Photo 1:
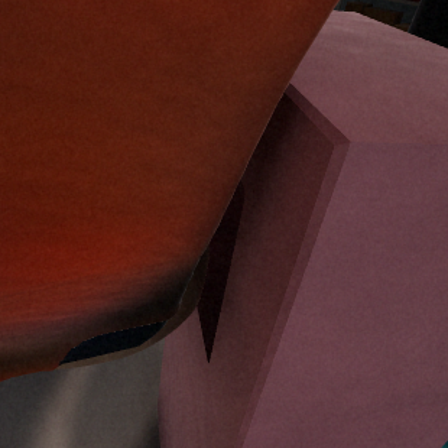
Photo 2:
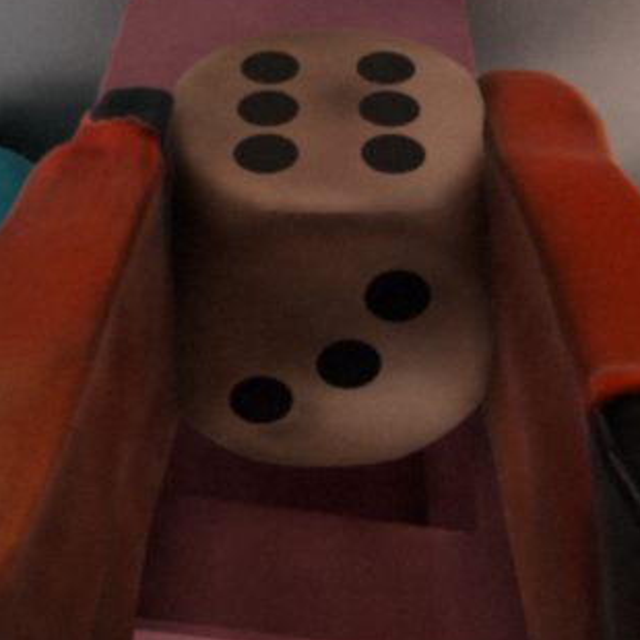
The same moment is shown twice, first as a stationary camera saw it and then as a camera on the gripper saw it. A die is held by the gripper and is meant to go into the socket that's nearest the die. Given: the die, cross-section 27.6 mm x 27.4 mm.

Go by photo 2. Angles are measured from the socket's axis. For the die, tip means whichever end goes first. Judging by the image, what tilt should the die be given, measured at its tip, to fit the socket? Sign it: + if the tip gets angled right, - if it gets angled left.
-9°
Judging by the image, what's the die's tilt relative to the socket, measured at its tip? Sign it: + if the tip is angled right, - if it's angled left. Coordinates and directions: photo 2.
9°
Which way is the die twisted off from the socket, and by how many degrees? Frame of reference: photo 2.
Counterclockwise, 2°
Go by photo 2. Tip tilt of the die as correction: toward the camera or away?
As correction, the tip should be tilted 4° toward the camera.
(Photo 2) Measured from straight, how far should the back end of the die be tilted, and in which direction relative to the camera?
4°, away from the camera
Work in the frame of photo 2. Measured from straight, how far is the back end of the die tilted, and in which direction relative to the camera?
4°, toward the camera
